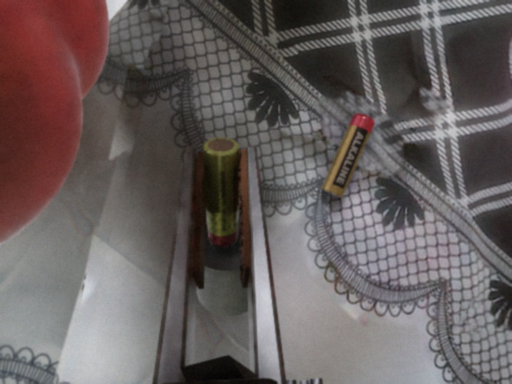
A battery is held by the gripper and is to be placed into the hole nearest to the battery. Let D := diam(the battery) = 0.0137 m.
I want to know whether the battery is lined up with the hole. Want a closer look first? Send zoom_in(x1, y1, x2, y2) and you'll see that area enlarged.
zoom_in(160, 150, 310, 300)
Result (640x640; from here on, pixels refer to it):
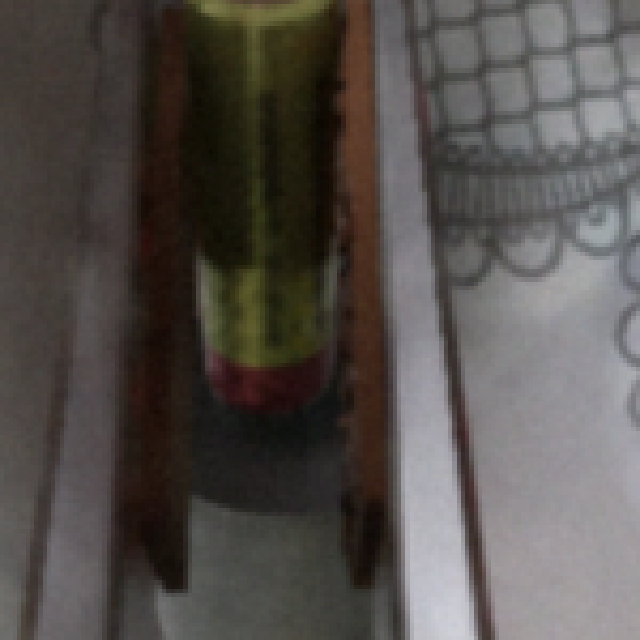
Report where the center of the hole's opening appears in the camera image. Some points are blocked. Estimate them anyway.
(289, 394)
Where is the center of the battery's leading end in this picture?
(269, 385)
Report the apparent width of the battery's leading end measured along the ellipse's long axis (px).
110 px
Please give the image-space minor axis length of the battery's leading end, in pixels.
77 px
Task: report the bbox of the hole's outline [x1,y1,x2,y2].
[214, 342, 363, 450]
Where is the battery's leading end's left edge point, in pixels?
(214, 388)
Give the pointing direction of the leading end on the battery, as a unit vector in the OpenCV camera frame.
[-0.04, 0.80, 0.59]
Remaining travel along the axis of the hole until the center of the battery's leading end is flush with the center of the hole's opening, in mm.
2.6 mm
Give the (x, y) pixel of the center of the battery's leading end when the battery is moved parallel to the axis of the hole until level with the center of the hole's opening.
(270, 402)
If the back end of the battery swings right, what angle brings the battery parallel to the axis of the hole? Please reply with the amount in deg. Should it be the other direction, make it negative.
-1
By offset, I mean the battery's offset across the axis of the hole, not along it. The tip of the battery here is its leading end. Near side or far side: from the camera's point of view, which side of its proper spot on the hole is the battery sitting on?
Near side
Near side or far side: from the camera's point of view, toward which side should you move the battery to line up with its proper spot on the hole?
Far side
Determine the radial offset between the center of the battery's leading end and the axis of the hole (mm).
2.3 mm
